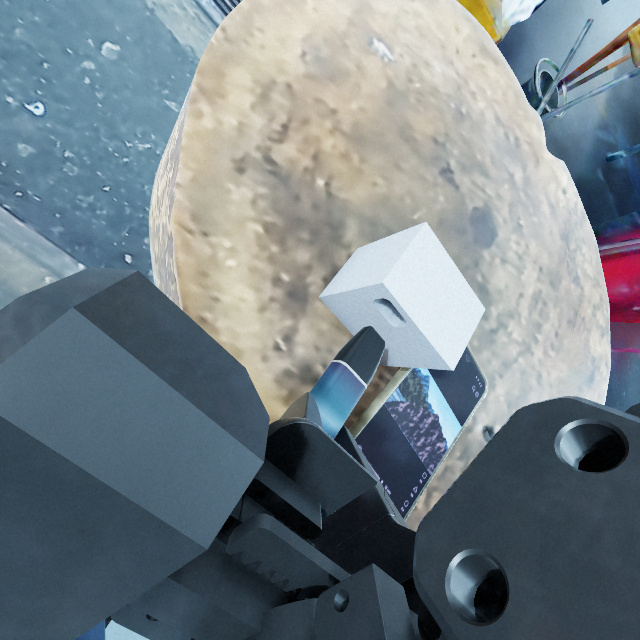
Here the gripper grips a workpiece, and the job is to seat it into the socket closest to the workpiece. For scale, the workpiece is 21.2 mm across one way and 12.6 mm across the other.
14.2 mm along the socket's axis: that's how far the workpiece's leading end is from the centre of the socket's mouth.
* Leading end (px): (376, 334)
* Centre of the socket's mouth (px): (390, 313)
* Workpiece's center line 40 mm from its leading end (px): (335, 395)
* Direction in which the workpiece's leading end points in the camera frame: [0.56, -0.71, 0.42]
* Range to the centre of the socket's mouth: 19.0 cm
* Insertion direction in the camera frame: [0.56, -0.72, 0.41]
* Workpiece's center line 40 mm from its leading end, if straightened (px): (334, 395)
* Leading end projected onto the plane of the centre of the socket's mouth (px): (389, 315)

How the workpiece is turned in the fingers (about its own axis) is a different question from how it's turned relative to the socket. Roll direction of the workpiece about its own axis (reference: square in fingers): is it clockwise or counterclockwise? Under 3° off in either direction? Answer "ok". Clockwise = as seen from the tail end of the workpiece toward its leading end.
ok

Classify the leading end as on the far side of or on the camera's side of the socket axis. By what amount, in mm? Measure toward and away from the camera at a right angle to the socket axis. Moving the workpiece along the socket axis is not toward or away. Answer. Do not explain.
Far side, 2.4 mm

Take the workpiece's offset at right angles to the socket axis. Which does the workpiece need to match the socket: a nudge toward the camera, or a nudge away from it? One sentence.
It needs a nudge toward the camera.
